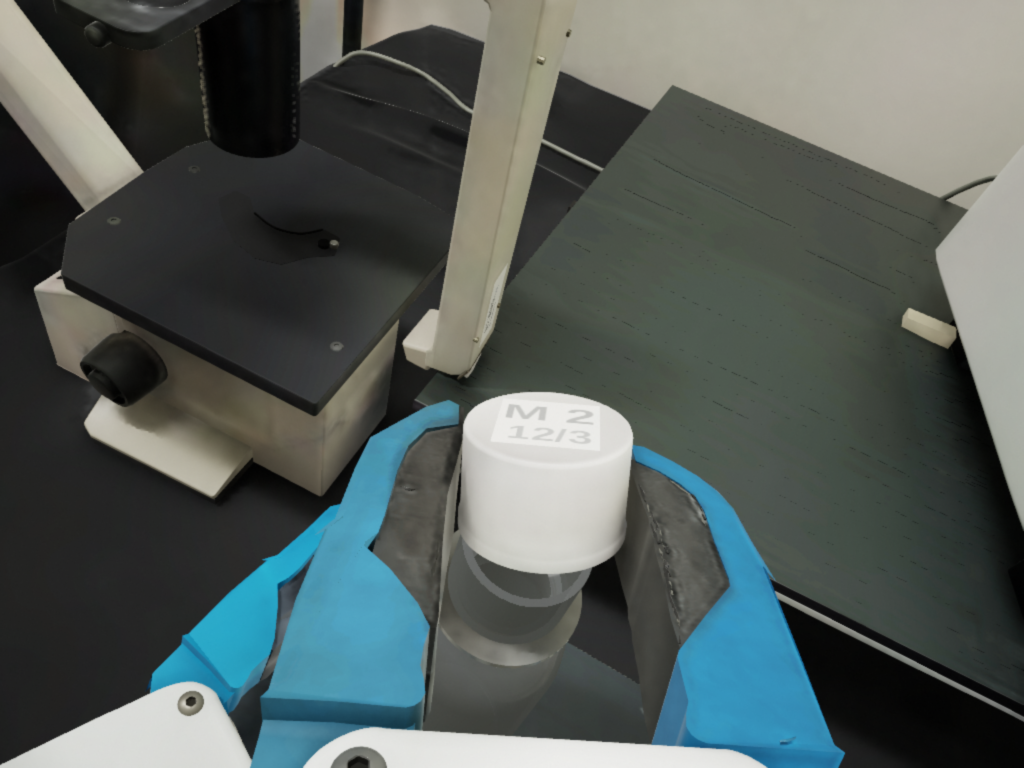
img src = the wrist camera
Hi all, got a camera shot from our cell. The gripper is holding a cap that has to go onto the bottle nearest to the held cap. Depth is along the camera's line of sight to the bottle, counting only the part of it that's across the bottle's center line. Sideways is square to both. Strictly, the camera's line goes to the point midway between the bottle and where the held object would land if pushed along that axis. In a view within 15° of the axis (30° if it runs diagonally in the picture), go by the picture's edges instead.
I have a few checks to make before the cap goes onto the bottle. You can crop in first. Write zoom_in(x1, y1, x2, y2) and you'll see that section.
zoom_in(340, 350, 680, 690)
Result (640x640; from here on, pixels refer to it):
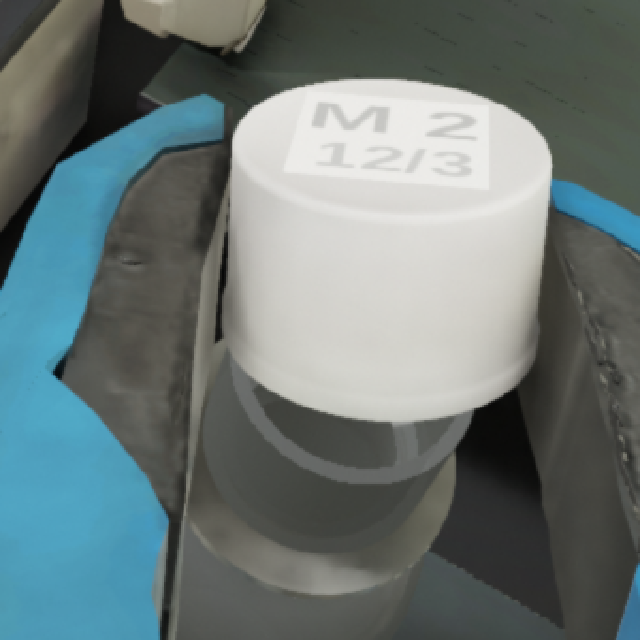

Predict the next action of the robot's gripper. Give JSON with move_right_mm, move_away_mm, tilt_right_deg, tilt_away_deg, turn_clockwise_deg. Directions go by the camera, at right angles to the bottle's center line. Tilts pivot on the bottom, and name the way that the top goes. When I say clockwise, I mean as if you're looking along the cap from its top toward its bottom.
{"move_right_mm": -0.6, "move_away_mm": -0.1, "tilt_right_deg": 19, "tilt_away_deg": -21, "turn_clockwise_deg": 0}
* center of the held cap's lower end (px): x=379, y=323
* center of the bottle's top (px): x=355, y=362
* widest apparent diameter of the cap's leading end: 316 px
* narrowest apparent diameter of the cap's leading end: 175 px
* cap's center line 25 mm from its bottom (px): x=391, y=152
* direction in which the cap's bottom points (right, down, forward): [-0.04, 0.92, 0.38]
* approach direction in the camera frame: [-0.22, 0.64, 0.74]
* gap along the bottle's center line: 11.2 mm
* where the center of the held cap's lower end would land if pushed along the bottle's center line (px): x=359, y=363
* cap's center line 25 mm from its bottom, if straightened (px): x=432, y=217
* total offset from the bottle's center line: 0.6 mm
